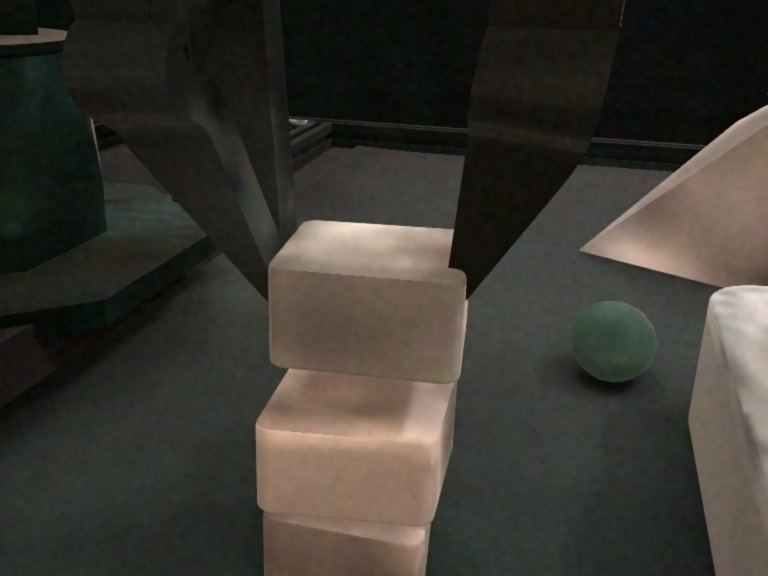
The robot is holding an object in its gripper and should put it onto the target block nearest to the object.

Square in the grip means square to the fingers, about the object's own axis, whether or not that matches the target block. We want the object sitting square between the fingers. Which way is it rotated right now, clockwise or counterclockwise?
Right now it's rotated counterclockwise, by 7°.
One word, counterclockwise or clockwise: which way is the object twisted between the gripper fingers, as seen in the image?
counterclockwise
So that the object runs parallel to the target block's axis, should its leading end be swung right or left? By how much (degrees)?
0 deg
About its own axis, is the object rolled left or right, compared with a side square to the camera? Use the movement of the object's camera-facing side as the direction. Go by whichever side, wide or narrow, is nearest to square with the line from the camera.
left
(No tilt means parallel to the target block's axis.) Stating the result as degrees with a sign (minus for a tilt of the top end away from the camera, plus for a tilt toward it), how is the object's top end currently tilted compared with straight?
-2°
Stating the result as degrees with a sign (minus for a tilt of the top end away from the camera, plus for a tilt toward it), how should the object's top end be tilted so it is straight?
+2°
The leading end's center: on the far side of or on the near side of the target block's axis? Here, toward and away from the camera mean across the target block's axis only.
near side
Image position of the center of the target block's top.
(363, 391)
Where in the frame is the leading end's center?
(372, 341)
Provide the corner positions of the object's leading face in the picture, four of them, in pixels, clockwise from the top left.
(303, 305), (467, 317), (459, 387), (259, 371)
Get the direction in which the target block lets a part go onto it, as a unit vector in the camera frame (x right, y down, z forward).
[-0.03, 0.94, 0.34]
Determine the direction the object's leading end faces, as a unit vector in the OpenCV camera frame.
[-0.03, 0.95, 0.31]
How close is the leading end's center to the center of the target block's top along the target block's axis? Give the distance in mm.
15.2 mm
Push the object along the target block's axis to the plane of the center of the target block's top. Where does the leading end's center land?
(370, 403)
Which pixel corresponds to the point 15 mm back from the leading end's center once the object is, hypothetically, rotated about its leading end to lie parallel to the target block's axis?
(374, 277)
